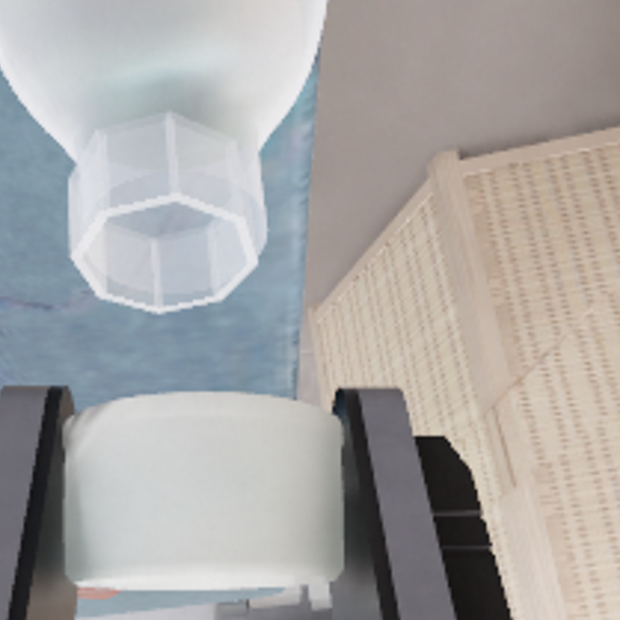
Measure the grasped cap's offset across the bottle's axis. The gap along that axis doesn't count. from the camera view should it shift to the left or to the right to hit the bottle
to the left

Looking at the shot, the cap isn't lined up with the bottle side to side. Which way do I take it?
Left

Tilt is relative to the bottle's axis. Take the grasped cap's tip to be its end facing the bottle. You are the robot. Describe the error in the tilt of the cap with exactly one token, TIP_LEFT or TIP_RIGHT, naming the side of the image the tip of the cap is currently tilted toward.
TIP_RIGHT

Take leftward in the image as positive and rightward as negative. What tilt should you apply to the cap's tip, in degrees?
4°

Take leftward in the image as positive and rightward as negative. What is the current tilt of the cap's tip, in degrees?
-4°

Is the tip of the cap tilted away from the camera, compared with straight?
No

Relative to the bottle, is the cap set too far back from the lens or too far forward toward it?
Too far forward toward the lens, 9.1 mm.

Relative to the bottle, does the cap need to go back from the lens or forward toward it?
Back from the lens, 9.1 mm.
